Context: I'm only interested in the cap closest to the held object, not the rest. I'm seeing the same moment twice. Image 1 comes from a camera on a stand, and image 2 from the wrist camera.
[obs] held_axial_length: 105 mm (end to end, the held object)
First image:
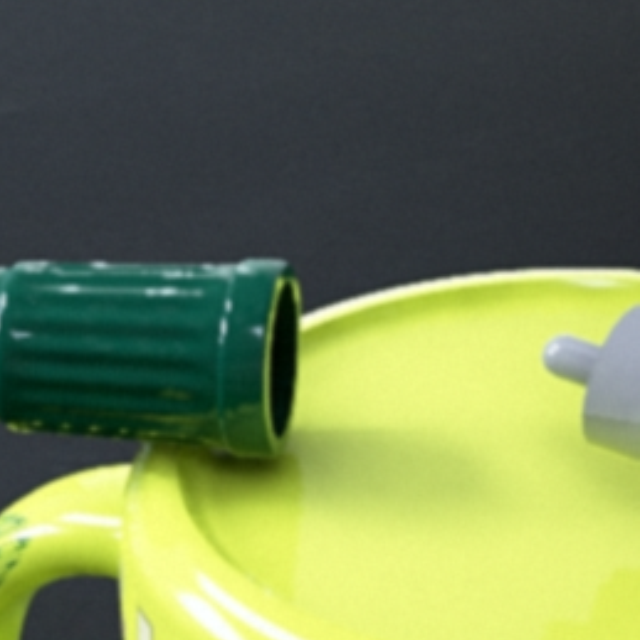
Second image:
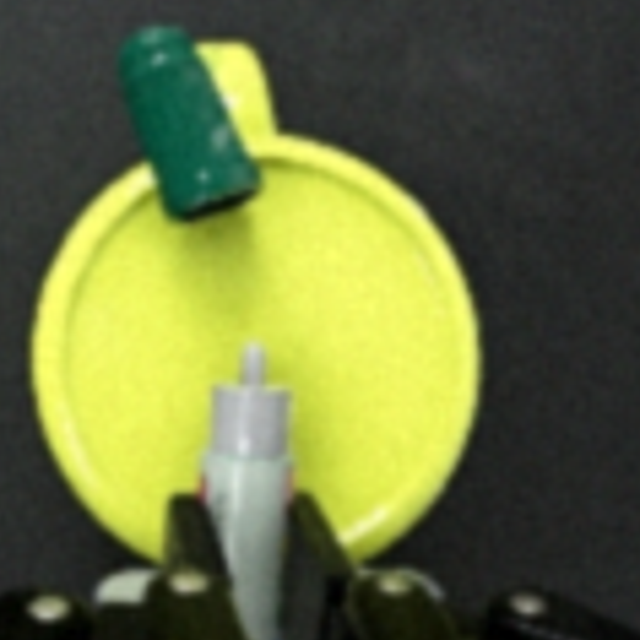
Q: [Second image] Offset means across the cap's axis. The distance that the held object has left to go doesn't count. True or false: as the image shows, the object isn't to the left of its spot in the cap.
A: False
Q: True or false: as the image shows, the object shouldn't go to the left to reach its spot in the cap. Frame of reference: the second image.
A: True
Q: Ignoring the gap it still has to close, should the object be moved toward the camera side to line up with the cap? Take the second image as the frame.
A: No
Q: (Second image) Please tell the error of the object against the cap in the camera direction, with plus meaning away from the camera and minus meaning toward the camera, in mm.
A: -4 mm
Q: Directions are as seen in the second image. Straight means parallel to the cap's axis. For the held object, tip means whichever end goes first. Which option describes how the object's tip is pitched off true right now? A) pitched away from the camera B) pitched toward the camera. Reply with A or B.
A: B
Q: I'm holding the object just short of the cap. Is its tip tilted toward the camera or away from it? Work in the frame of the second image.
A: Toward the camera.
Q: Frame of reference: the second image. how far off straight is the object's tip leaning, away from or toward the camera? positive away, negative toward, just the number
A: -2°
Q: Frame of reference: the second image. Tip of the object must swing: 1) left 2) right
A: 1
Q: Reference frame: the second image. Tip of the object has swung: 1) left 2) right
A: 2
